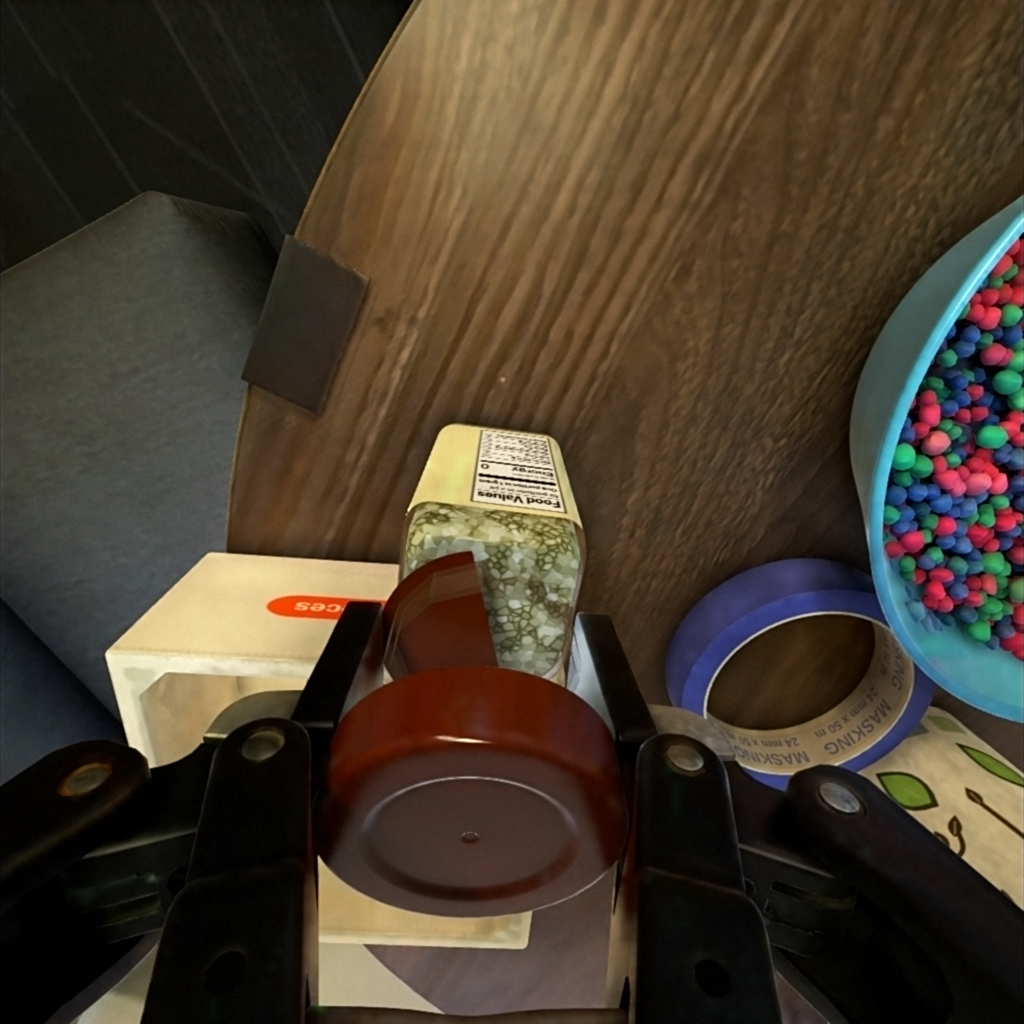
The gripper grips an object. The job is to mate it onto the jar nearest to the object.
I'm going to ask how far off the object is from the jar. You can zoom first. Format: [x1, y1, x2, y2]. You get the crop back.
[280, 500, 720, 940]
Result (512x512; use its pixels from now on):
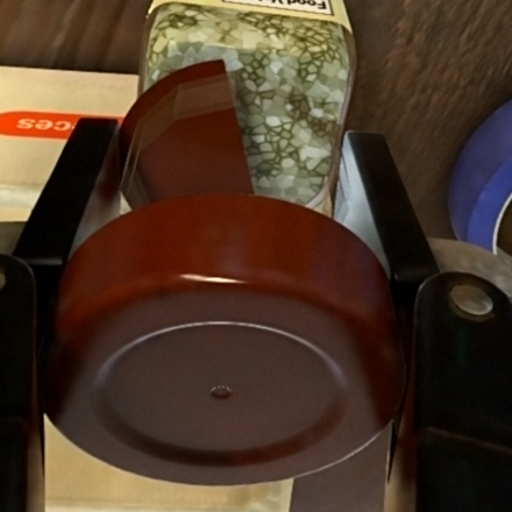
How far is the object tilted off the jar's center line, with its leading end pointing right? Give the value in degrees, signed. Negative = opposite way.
-1
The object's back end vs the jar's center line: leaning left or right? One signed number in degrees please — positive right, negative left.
1
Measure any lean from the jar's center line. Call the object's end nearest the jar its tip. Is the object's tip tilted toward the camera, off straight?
Yes.
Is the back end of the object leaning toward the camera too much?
No
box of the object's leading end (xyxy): [57, 191, 390, 400]
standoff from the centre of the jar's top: 22.4 mm
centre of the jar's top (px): [234, 200]
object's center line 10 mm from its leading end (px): [221, 382]
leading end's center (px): [225, 309]
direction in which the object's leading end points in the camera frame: [-0.02, -0.51, 0.86]
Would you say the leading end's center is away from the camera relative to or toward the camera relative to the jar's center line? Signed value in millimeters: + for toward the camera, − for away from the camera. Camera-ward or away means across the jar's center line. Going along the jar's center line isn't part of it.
0.3
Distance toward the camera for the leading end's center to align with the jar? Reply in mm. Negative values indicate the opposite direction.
-0.3
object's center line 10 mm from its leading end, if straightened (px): [221, 376]
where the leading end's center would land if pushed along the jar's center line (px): [231, 199]
